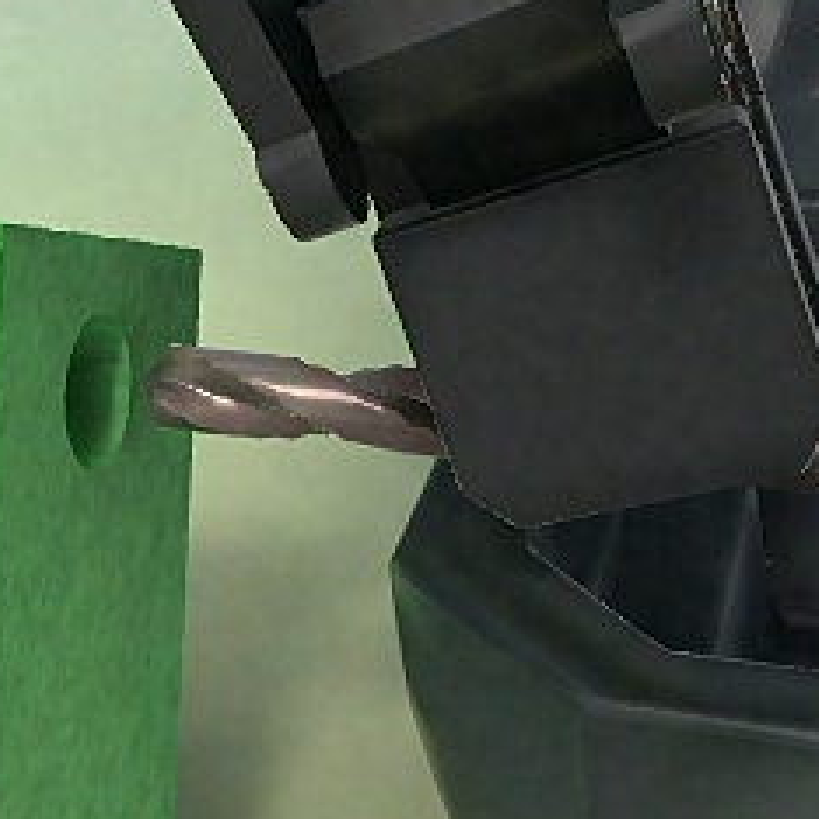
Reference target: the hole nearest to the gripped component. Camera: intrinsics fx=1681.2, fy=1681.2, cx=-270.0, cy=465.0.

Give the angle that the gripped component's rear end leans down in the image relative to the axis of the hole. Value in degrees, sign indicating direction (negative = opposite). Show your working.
Leading end at (139, 386)
10 mm back along its center line: (295, 399)
If it were straight, that would be at (291, 392)
The difference has a component of 6.3 px down in the image
At about 15.97 px/mm, that's 6.3 / 15.97 = 0.4 mm
Its rear end leans asin(0.4 / 10) = 2° that way, so its leading end points up in the image
So: 2

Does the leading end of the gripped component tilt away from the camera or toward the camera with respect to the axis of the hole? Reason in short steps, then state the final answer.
If it were straight, the gripped component would be seen about 67° from end-on
It's seen about 75° from end-on
Its rear end leans 75 - 67 = 8° away from the camera, so its leading end points toward the camera
So: Toward

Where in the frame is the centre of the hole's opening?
(99, 391)

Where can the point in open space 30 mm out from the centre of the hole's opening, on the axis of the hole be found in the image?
(600, 415)

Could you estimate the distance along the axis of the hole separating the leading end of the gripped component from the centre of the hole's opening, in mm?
2.5 mm

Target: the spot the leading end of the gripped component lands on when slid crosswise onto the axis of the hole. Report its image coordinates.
(134, 393)

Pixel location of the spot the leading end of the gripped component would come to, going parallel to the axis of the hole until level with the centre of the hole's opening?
(103, 384)
